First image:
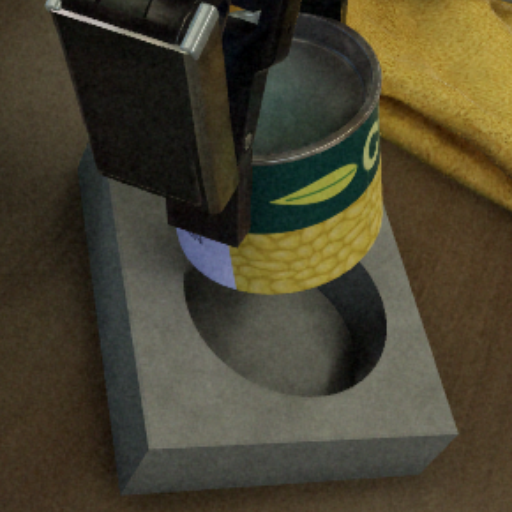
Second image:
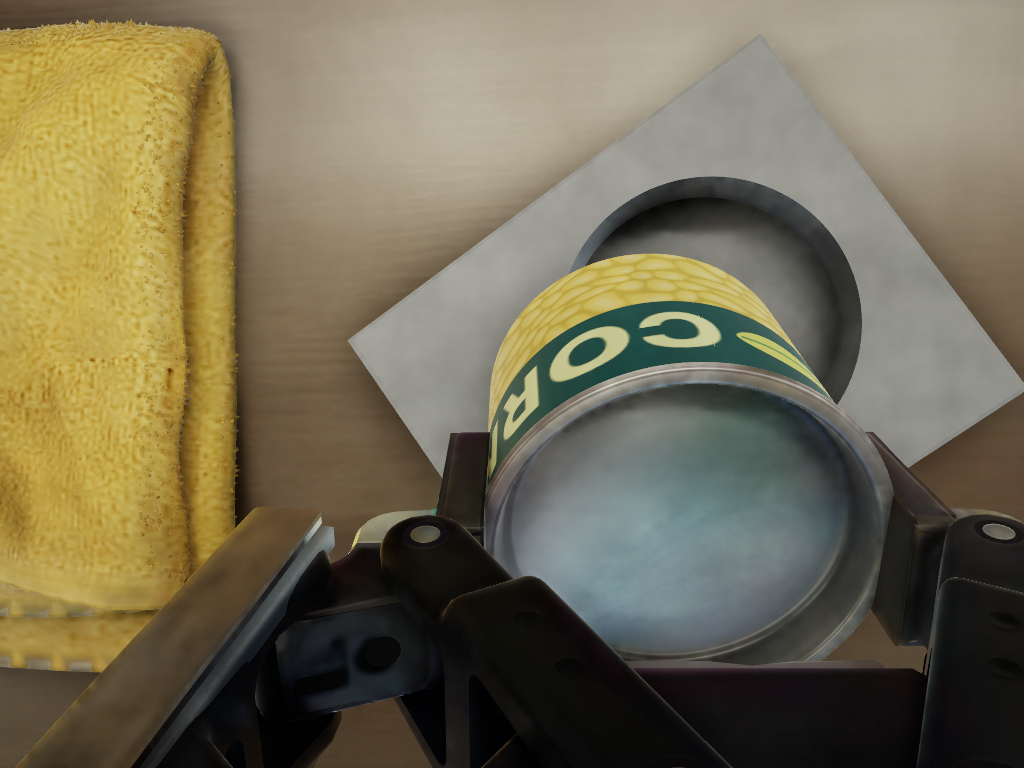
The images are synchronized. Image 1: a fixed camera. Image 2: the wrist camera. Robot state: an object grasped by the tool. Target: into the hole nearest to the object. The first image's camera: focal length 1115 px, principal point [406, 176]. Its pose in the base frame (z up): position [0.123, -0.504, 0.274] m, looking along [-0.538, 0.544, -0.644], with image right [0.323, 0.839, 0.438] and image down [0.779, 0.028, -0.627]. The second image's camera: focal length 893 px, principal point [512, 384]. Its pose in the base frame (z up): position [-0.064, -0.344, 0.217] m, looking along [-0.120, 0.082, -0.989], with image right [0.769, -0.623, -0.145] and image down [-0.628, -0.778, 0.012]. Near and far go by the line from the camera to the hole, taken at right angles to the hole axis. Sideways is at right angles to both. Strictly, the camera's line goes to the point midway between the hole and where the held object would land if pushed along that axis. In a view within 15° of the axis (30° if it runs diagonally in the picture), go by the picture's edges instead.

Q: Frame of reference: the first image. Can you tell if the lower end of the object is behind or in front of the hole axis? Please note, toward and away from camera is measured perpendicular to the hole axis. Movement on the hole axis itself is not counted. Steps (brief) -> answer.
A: Leading end at [280, 215], hole at [288, 300]
Gap along the axis ≈ 15.4 mm
Pushed straight in, it lands at [262, 244]
Its miss has a component of 34.0 px away from the viewer
Scale that way ≈ 2.36 px/mm
Offset = 34.0 / 2.36 = 14.4 mm
Answer: behind

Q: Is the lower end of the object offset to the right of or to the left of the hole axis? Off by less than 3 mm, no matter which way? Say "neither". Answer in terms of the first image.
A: left

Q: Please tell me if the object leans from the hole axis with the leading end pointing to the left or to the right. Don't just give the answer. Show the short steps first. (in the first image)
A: Leading end at [280, 215]
30 mm back along its center line: [271, 146]
If it were straight, that would be at [317, 153]
The difference has a component of 43.1 px to the left
At about 3.41 px/mm, that's 43.1 / 3.41 = 12.6 mm
Its back end leans asin(12.6 / 30) = 25° that way, so its leading end points to the right
Answer: right

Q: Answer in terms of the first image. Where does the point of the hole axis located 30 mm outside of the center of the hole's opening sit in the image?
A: [326, 244]

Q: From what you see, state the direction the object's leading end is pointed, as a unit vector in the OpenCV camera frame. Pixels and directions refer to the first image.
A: [0.01, 0.70, 0.71]

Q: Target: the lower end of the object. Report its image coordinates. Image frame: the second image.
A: [639, 396]

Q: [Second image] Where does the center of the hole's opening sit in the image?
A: [706, 325]

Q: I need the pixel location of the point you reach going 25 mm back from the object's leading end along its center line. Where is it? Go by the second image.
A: [656, 456]

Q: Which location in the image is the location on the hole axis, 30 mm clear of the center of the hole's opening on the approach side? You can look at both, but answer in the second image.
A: [717, 317]

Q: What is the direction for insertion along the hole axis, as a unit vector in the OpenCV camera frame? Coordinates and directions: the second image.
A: [0.15, -0.01, 0.99]

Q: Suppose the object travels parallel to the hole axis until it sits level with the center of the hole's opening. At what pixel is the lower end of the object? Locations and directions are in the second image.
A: [639, 394]
